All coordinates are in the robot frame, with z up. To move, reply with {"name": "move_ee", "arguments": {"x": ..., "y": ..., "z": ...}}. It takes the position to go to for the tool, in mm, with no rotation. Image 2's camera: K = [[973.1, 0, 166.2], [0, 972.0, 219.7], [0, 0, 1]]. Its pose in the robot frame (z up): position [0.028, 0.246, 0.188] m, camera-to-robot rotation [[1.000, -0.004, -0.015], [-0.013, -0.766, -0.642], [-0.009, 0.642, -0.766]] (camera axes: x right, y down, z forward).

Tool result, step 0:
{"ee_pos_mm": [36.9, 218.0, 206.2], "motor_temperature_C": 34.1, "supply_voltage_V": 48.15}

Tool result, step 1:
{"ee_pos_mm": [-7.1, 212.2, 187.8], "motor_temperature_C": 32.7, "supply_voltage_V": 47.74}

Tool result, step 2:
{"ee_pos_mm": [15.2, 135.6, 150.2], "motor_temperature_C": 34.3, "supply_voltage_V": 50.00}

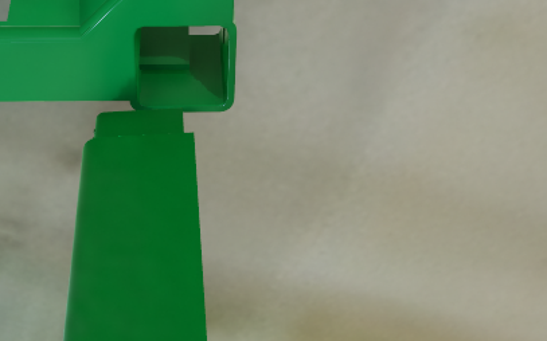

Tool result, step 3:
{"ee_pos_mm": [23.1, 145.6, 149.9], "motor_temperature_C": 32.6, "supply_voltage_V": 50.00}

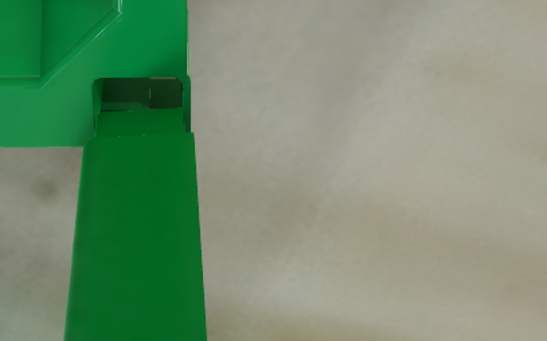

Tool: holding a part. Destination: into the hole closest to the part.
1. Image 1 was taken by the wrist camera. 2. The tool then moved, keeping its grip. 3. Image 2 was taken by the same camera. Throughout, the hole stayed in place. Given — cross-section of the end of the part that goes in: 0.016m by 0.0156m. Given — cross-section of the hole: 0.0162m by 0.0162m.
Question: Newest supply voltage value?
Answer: 50.00 V

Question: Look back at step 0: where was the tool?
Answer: [36.9, 218.0, 206.2]

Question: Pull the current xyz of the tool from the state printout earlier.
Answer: [23.1, 145.6, 149.9]
